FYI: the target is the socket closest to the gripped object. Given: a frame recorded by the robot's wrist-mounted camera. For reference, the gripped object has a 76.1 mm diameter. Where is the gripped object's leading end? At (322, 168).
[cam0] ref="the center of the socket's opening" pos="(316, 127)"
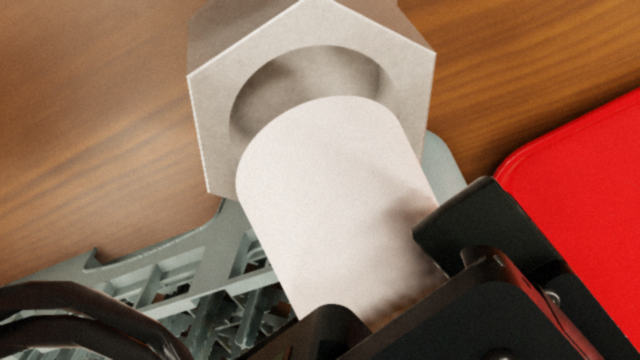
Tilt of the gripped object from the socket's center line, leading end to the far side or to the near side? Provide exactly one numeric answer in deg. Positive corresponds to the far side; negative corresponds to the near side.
-8
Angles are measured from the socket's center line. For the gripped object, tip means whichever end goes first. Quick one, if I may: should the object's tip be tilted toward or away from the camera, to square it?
Away
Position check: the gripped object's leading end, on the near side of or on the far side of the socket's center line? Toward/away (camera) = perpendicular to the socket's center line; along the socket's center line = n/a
Far side
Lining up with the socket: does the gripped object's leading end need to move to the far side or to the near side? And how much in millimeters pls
5.6 mm to the near side
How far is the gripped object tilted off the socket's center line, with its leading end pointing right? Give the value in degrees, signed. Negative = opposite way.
-6
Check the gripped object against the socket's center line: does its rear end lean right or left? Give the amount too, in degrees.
6 degrees right
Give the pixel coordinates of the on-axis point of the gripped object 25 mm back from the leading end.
(342, 209)
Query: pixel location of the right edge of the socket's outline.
(399, 100)
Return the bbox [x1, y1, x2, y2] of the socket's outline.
[229, 45, 400, 194]
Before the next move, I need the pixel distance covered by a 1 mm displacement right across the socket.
2.2
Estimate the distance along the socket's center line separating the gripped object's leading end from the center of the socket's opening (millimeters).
23.6
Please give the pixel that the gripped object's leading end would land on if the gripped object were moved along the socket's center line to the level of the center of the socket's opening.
(313, 138)
